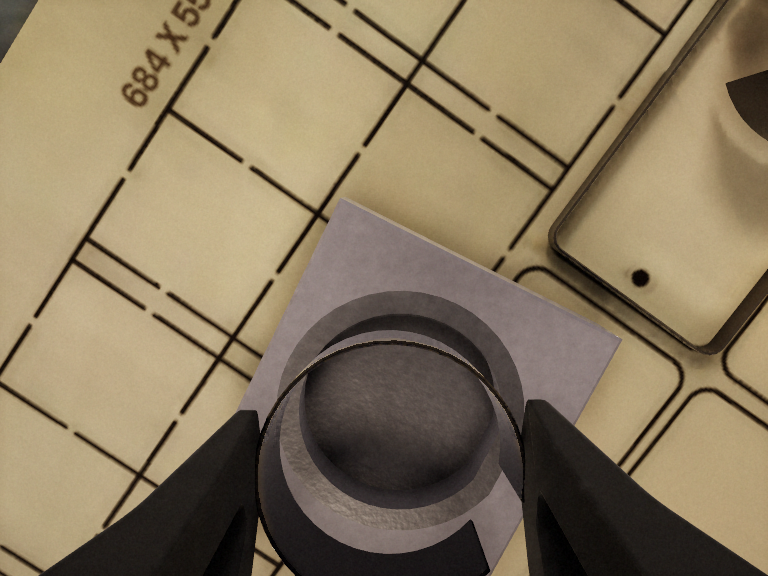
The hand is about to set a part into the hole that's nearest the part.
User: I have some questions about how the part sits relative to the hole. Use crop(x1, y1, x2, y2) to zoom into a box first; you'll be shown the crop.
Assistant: crop(240, 186, 630, 576)
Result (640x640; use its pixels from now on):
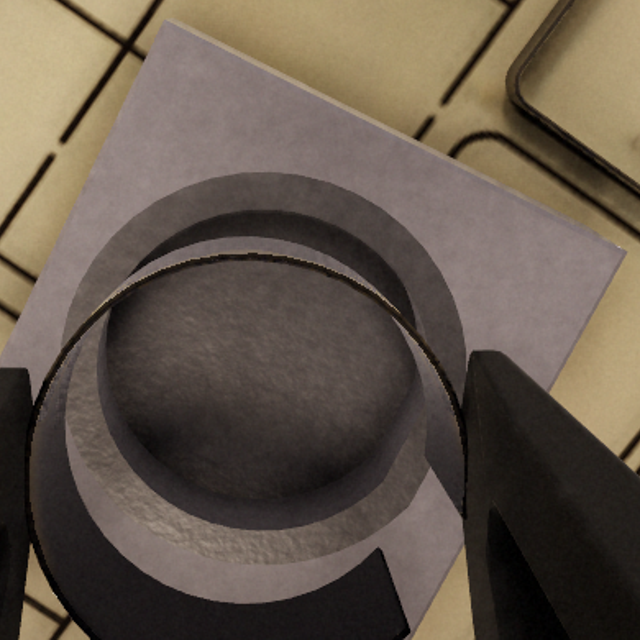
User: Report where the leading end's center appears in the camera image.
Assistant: [245, 423]
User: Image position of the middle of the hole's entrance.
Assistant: [263, 373]
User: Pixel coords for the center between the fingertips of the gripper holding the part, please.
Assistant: [246, 406]
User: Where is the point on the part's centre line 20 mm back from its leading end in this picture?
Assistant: [246, 470]
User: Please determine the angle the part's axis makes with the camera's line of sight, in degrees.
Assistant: 13 deg
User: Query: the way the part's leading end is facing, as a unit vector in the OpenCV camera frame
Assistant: [0.00, -0.01, 1.00]
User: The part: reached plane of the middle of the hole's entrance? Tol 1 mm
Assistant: No
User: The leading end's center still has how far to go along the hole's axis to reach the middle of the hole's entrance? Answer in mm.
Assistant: 27.2 mm
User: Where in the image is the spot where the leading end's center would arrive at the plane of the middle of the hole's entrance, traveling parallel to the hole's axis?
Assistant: [245, 354]
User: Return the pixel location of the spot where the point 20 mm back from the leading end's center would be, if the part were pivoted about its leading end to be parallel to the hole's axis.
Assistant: [246, 494]
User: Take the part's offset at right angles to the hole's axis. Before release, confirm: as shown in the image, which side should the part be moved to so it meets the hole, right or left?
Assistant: Right
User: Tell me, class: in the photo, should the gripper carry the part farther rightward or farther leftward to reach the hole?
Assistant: It should carry it farther rightward.
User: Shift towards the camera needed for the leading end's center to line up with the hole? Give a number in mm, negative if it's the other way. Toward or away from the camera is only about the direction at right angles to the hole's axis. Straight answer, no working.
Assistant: -2.8
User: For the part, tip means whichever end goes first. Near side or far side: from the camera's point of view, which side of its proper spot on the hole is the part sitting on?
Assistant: Near side
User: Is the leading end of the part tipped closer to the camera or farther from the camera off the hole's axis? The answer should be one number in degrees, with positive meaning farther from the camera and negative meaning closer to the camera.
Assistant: 7
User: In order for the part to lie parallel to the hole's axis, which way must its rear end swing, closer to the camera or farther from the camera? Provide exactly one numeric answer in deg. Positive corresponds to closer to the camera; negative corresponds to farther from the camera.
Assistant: -7
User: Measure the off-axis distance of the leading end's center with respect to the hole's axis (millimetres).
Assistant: 3.7 mm
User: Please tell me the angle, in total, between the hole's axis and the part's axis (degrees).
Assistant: 7 deg
